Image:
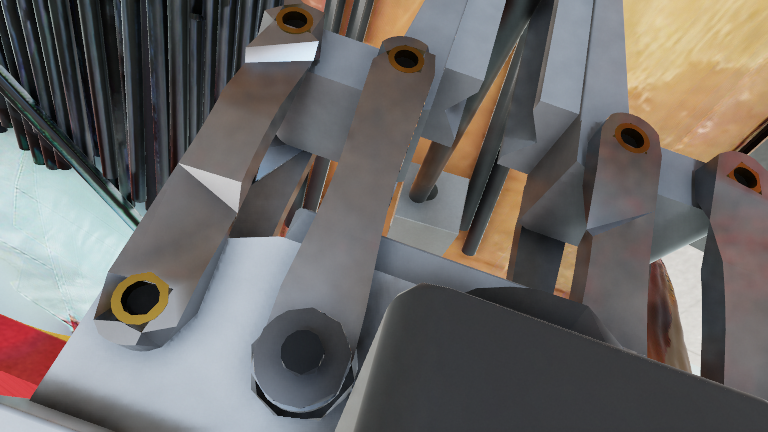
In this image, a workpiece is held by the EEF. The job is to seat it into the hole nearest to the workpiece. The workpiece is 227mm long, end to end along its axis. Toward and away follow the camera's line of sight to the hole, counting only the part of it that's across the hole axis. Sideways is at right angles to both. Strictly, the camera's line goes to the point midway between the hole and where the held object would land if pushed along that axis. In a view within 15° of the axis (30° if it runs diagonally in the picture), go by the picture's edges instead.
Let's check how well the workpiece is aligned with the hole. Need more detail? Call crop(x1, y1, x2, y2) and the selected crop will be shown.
crop(380, 140, 480, 240)
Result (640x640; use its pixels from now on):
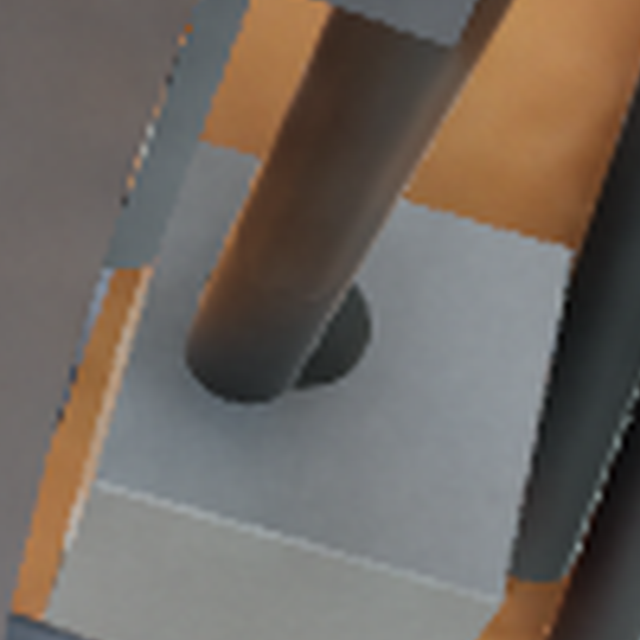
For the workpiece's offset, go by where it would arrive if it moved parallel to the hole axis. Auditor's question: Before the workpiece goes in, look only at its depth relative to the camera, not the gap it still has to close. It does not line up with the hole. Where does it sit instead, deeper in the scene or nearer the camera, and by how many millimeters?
Nearer the camera, 8 mm
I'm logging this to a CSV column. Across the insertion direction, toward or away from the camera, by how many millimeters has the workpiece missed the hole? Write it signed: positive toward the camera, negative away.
8
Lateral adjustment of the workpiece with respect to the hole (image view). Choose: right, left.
Right
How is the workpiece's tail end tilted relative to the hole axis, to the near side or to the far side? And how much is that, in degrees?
7° to the near side
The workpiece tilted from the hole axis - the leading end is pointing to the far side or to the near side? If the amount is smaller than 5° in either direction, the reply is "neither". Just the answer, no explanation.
Far side
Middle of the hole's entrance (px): (285, 315)
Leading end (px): (241, 354)
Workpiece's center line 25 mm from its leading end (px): (291, 256)
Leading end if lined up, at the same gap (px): (295, 294)
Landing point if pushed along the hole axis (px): (233, 374)
